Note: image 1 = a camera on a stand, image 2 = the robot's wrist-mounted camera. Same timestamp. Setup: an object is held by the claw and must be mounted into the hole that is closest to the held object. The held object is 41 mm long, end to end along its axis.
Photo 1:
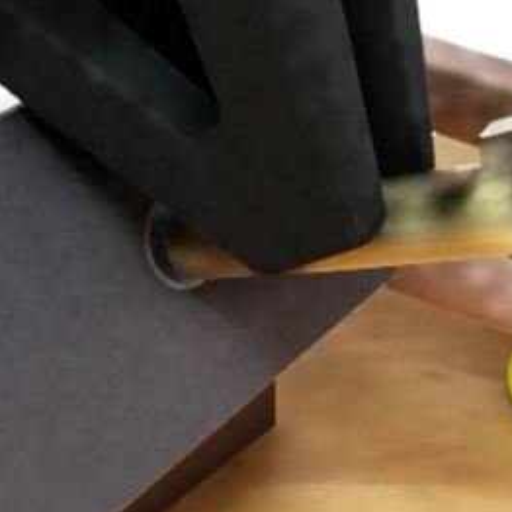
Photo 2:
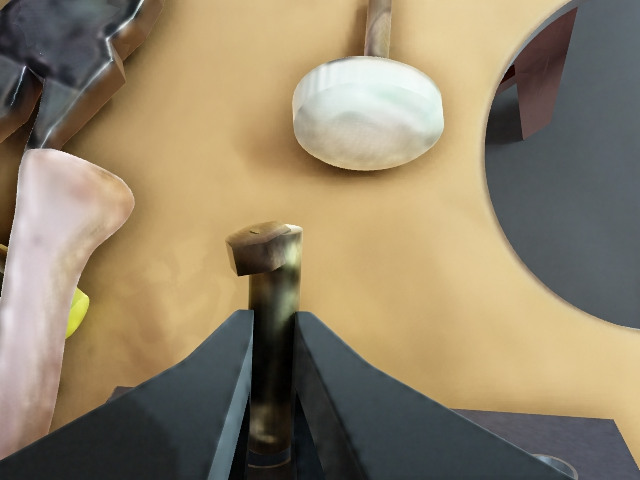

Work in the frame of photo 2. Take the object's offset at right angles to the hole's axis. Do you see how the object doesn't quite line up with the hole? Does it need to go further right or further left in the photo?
It needs to go further left.
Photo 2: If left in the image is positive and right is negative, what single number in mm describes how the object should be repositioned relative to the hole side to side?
+0.7 mm
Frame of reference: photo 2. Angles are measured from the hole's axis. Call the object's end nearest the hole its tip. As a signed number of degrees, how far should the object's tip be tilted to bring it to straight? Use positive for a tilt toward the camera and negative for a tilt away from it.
-5°
